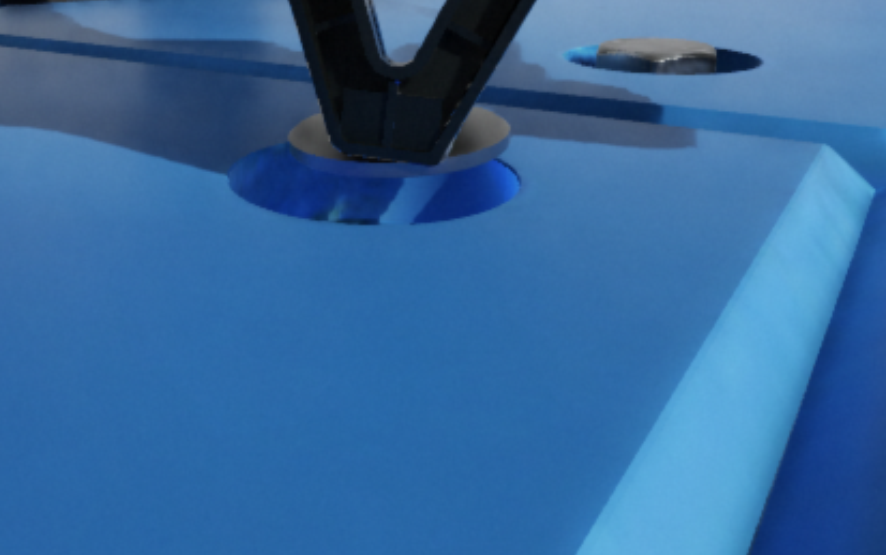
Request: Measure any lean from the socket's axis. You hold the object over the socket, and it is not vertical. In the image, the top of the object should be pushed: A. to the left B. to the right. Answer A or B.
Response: B
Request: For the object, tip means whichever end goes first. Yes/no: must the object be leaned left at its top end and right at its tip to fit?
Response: no
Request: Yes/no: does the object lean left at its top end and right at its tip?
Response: yes
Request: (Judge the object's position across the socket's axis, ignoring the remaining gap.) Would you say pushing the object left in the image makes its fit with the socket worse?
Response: No
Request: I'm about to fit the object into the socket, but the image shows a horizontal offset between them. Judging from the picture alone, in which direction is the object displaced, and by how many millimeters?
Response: Right, 3.7 mm.
